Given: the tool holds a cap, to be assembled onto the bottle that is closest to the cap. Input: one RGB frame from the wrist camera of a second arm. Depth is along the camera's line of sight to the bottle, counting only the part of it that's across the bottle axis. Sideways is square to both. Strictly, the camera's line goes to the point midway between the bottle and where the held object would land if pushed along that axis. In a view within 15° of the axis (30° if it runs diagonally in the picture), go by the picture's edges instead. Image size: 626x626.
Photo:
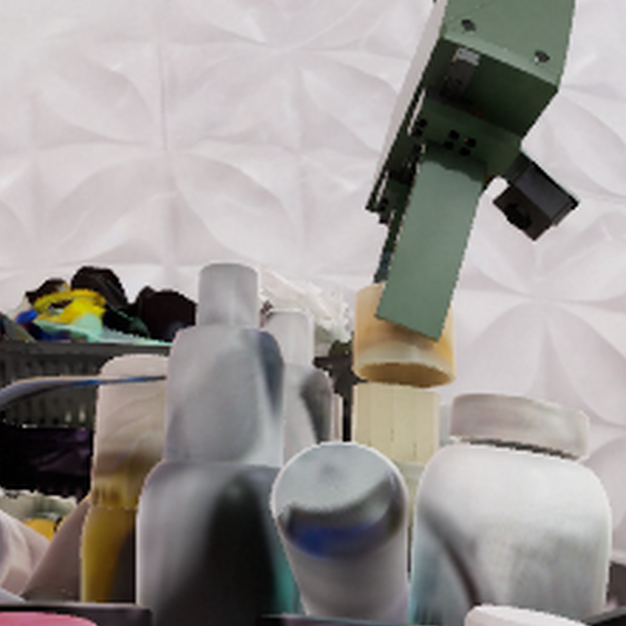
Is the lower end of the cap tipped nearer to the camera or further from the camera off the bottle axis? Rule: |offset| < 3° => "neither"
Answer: nearer
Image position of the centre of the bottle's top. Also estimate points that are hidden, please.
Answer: [396, 389]
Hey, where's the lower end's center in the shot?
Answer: [404, 375]
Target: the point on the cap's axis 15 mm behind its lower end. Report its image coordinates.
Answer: [404, 339]
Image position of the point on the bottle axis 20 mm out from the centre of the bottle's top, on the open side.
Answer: [397, 340]
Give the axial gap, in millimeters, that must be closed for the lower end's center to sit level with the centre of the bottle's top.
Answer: 5.4 mm
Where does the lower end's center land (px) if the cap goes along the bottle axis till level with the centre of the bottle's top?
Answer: [404, 389]
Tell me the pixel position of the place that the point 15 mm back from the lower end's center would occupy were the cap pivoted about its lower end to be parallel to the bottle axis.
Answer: [405, 337]
